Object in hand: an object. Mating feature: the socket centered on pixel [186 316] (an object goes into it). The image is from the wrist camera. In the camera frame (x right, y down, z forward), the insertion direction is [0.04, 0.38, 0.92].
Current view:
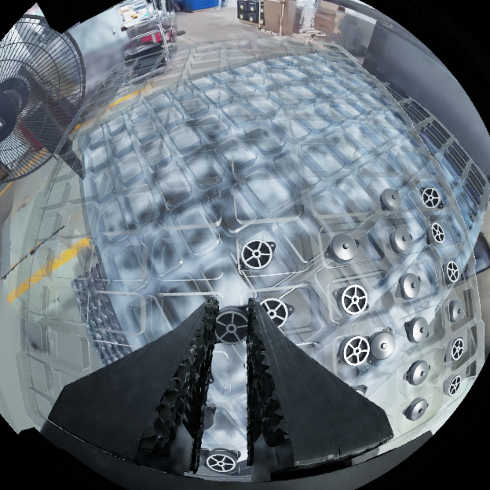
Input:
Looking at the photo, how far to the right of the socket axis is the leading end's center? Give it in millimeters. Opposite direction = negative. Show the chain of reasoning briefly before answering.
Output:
Leading end at (232, 323), socket at (186, 316)
Gap along the axis ≈ 5.1 mm
Pushed straight in, it lands at (233, 322)
Its miss has a component of 46.4 px to the right
Scale that way ≈ 1.87 px/mm
Offset = 46.4 / 1.87 = 24.8 mm
Answer: 24.8

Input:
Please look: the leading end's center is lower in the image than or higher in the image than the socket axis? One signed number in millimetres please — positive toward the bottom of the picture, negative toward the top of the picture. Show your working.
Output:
Leading end at (232, 323), socket at (186, 316)
Gap along the axis ≈ 5.1 mm
Pushed straight in, it lands at (233, 322)
Its miss has a component of 4.7 px toward the bottom of the picture
Scale that way ≈ 1.85 px/mm
Offset = 4.7 / 1.85 = 2.5 mm
Answer: 2.5

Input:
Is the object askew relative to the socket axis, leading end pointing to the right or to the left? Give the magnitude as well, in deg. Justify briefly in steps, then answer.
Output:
Leading end at (232, 323)
10 mm back along its center line: (231, 331)
If it were straight, that would be at (230, 324)
The difference has a component of 0.6 px to the right
At about 2.22 px/mm, that's 0.6 / 2.22 = 0.3 mm
Its tail end leans asin(0.3 / 10) = 2° that way, so its leading end points to the left
Answer: 2° left

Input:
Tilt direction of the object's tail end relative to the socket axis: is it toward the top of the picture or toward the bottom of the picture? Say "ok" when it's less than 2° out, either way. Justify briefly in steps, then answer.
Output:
Leading end at (232, 323)
10 mm back along its center line: (231, 331)
If it were straight, that would be at (230, 324)
The difference has a component of 6.6 px toward the bottom of the picture
At about 2.14 px/mm, that's 6.6 / 2.14 = 3.1 mm
Its tail end leans asin(3.1 / 10) = 18° that way, so its leading end points toward the top of the picture
Answer: Down

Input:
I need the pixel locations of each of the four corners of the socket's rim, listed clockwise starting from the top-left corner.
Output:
(151, 291), (224, 290), (227, 339), (152, 338)

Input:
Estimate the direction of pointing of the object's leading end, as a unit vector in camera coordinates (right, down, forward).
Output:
[0.01, 0.08, 1.00]

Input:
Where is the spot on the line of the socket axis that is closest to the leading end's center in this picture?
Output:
(184, 316)
